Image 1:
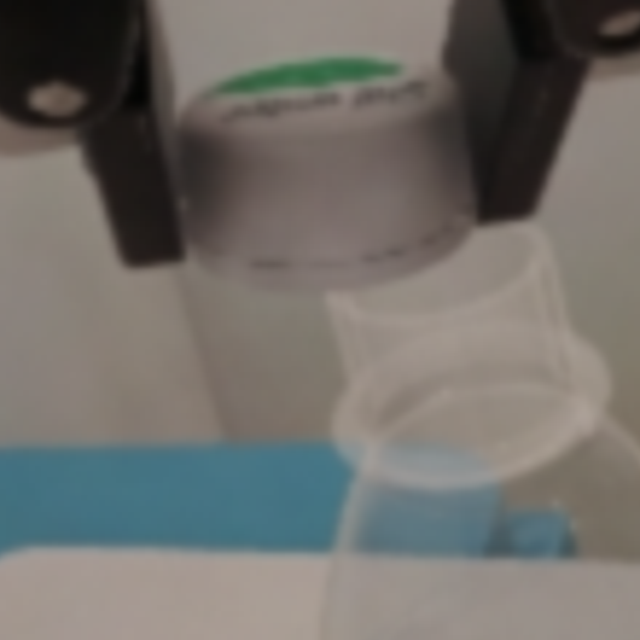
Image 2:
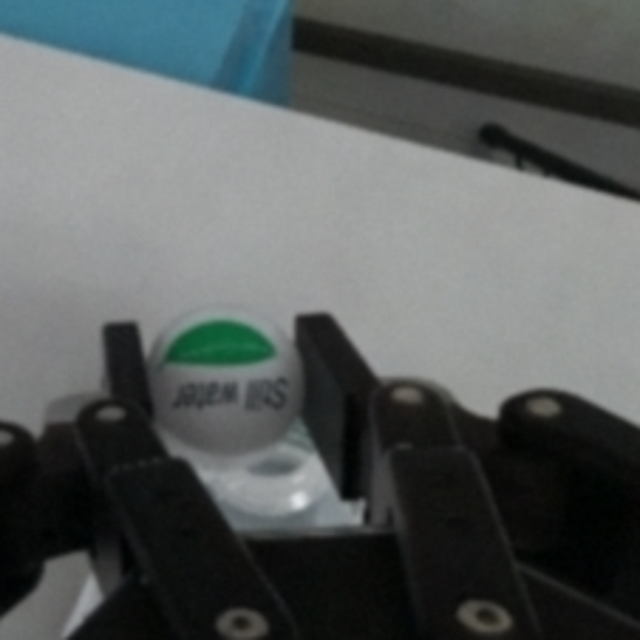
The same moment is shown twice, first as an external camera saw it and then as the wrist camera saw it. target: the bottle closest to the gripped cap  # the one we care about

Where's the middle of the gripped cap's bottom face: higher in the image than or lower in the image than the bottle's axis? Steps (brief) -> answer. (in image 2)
Leading end at [216, 395], bottle at [268, 425]
Gap along the axis ≈ 4.9 mm
Pushed straight on, it lands at [217, 401]
Its miss has a component of 26.5 px toward the top of the picture
Scale that way ≈ 4.59 px/mm
Offset = 26.5 / 4.59 = 5.8 mm
Answer: higher

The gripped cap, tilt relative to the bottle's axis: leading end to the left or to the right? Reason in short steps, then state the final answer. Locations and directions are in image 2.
Leading end at [216, 395]
10 mm back along its center line: [221, 384]
If it were straight, that would be at [214, 383]
The difference has a component of 7.4 px to the right
At about 5.03 px/mm, that's 7.4 / 5.03 = 1.5 mm
Its upper end leans asin(1.5 / 10) = 9° that way, so its leading end points to the left
Answer: left

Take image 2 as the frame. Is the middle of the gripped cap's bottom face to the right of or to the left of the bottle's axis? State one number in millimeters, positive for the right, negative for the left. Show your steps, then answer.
Leading end at [216, 395], bottle at [268, 425]
Gap along the axis ≈ 4.9 mm
Pushed straight on, it lands at [217, 401]
Its miss has a component of 49.2 px to the left
Scale that way ≈ 4.77 px/mm
Offset = 49.2 / 4.77 = 10.3 mm
Answer: -10.3
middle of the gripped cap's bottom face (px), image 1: [331, 227]
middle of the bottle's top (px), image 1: [436, 264]
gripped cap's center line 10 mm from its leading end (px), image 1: [323, 145]
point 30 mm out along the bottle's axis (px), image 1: [373, 8]
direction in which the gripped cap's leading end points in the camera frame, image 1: [0.09, 0.95, 0.29]
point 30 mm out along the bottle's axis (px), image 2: [269, 388]
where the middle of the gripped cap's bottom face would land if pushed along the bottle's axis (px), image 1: [342, 265]
